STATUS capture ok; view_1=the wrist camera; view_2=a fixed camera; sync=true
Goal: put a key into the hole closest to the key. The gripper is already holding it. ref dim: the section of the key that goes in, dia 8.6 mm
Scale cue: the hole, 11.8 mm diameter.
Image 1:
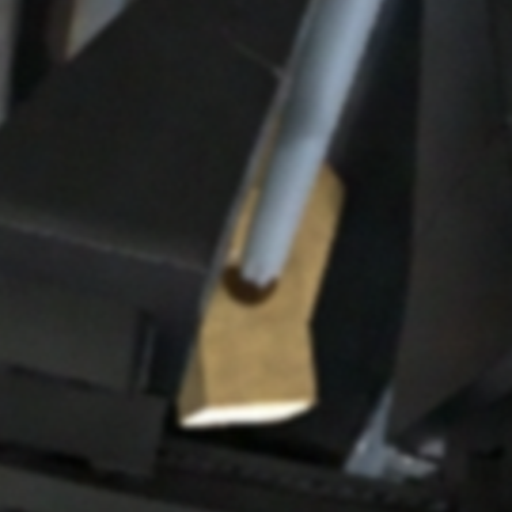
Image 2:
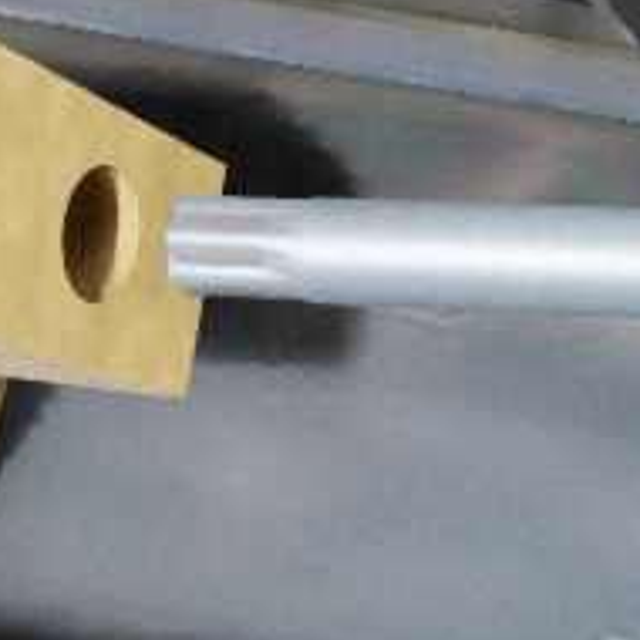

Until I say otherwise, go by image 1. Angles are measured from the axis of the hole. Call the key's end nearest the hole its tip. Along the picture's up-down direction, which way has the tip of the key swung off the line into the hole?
Downward

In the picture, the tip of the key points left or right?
right

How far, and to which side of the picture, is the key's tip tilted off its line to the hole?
6° to the right
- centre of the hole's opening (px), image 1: (249, 277)
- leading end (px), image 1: (258, 267)
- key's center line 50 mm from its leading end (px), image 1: (299, 147)
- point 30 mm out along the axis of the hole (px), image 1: (286, 244)
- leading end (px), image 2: (176, 245)
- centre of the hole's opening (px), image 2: (101, 234)
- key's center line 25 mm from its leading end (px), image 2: (475, 257)
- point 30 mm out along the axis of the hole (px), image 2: (427, 261)
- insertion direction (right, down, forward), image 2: [-0.89, -0.04, 0.46]
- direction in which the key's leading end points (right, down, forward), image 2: [-0.96, -0.02, 0.27]
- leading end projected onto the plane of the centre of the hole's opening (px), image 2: (104, 238)
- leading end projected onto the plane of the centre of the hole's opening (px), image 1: (250, 274)

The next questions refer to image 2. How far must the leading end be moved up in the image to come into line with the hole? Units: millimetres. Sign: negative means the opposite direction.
0.3
